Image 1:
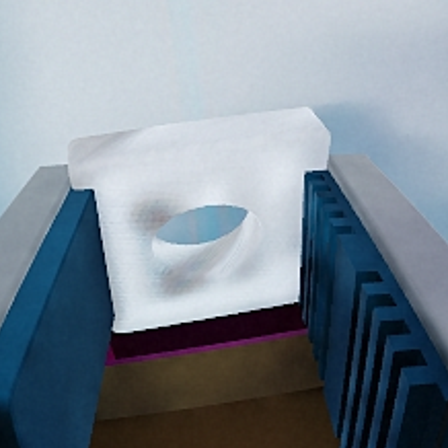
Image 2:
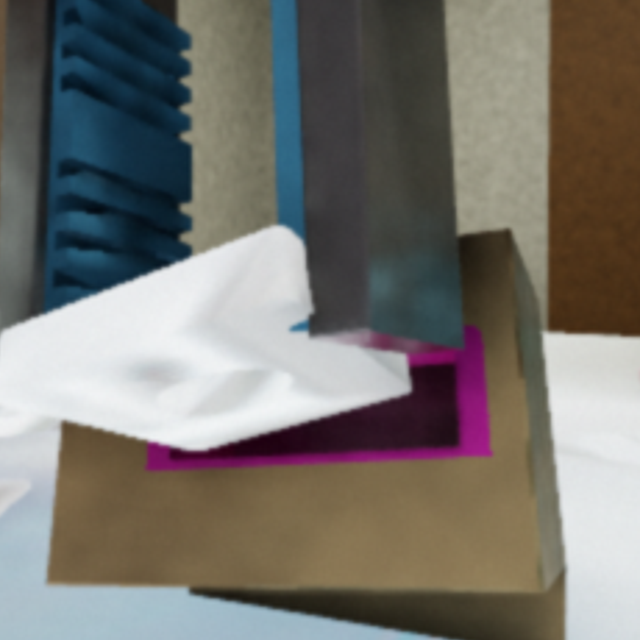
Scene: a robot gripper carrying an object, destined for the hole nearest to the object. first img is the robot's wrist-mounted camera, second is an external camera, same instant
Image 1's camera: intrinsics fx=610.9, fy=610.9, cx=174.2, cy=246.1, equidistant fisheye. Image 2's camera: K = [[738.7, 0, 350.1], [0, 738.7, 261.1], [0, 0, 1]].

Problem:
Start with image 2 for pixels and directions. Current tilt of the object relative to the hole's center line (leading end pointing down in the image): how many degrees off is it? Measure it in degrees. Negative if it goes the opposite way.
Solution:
4
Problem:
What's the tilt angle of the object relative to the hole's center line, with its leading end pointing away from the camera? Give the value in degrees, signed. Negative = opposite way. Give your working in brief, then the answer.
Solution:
If it were straight, the object would be seen about 24° from end-on
It's seen about 35° from end-on
Its tail end leans 35 - 24 = 11° away from the camera, so its leading end points towards the camera
=> -11
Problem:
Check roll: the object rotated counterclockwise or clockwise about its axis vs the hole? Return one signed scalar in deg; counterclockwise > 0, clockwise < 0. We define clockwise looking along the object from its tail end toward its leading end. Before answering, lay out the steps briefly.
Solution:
Across its leading end, its midline runs from [294, 366] to [299, 423]
Matched to the hole, that would run from [298, 366] to [295, 424]
So it's rolled about 9° counterclockwise
=> 9
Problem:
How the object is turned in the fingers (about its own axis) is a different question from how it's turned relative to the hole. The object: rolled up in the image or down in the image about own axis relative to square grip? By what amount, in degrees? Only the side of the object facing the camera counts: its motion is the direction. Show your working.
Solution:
Across its leading end, its midline runs from [294, 366] to [299, 423]
Square in the fingers, that would run from [299, 365] to [294, 424]
So it's rolled about 11° up in the image
=> Up, 11°
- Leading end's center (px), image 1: [206, 304]
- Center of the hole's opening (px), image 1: [210, 317]
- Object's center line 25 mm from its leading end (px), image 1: [200, 163]
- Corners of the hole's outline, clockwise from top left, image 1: [98, 312], [321, 274], [337, 322], [90, 363]
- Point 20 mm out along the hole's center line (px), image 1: [185, 206]
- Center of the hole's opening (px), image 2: [305, 400]
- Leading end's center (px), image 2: [296, 394]
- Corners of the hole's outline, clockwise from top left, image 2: [174, 361], [453, 335], [460, 447], [169, 460]
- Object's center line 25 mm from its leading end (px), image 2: [156, 330]
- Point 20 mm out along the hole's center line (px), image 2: [227, 376]
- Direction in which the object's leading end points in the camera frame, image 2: [0.46, 0.38, 0.80]
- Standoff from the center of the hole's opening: 3.0 mm
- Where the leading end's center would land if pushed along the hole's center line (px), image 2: [306, 397]
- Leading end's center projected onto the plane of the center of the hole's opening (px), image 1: [209, 319]
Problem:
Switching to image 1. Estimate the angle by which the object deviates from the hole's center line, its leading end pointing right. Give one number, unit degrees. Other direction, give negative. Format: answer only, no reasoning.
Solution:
-7
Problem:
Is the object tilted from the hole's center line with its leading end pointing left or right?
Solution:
Left
